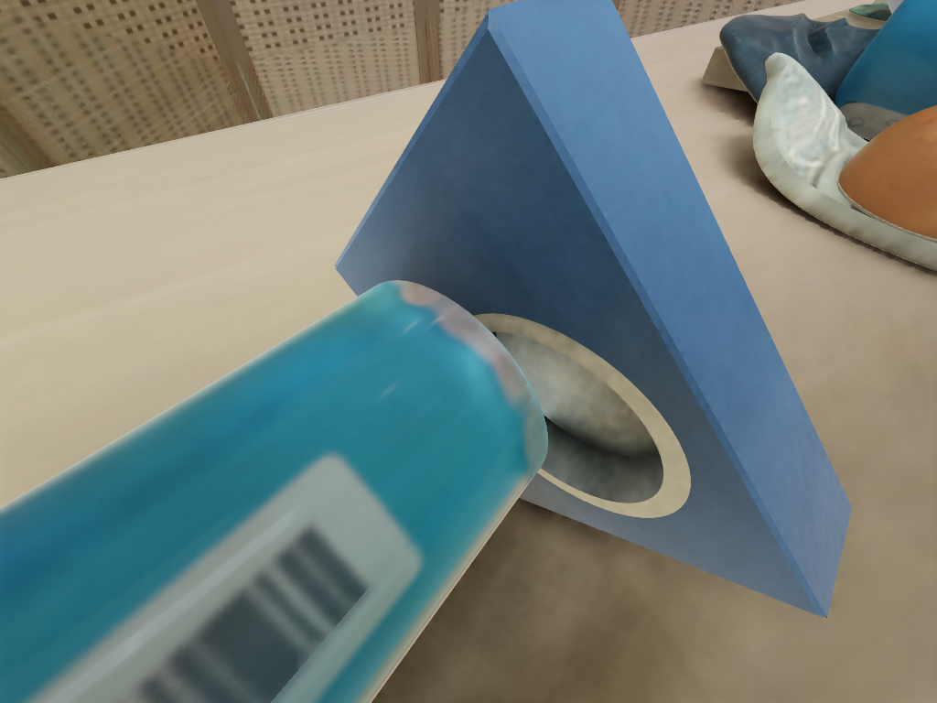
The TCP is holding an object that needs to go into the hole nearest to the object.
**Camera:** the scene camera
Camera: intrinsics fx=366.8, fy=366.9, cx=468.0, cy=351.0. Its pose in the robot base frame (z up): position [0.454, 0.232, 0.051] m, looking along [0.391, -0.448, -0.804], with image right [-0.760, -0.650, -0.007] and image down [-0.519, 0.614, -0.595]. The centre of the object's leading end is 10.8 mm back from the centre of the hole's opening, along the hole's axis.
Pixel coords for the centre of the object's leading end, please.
[449, 383]
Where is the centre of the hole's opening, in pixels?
[546, 421]
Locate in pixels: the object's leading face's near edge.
[483, 317]
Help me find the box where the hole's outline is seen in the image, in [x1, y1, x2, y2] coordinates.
[462, 332, 662, 502]
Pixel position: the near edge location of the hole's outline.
[604, 382]
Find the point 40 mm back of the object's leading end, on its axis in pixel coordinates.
[233, 578]
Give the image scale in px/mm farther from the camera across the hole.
2.3
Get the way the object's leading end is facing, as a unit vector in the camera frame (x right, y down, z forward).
[0.64, -0.56, 0.53]
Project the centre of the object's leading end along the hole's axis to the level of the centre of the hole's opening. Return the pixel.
[486, 346]
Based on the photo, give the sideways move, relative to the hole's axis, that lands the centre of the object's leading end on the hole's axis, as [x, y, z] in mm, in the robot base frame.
[-16.0, 0.0, -11.6]
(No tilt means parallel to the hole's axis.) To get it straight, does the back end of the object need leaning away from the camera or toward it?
Away from the camera
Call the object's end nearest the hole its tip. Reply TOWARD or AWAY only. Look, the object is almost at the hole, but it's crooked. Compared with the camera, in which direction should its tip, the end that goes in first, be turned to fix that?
TOWARD
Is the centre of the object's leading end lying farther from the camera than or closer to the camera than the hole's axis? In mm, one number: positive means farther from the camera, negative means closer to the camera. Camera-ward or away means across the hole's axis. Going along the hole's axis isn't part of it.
-6.8
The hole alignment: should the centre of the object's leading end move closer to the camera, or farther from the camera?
Farther
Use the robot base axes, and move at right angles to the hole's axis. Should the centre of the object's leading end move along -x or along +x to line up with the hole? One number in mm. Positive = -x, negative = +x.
16.0
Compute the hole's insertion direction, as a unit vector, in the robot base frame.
[0.00, -1.00, 0.00]
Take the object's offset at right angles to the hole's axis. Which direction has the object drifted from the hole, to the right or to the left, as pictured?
It has drifted to the left.
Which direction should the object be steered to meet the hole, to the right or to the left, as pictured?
It should be steered to the right.
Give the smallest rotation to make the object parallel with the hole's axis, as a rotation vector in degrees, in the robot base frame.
[-5, 0, -1]
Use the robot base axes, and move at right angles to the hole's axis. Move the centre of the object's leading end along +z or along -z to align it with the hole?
-z
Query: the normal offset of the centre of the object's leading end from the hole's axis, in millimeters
19.7 mm
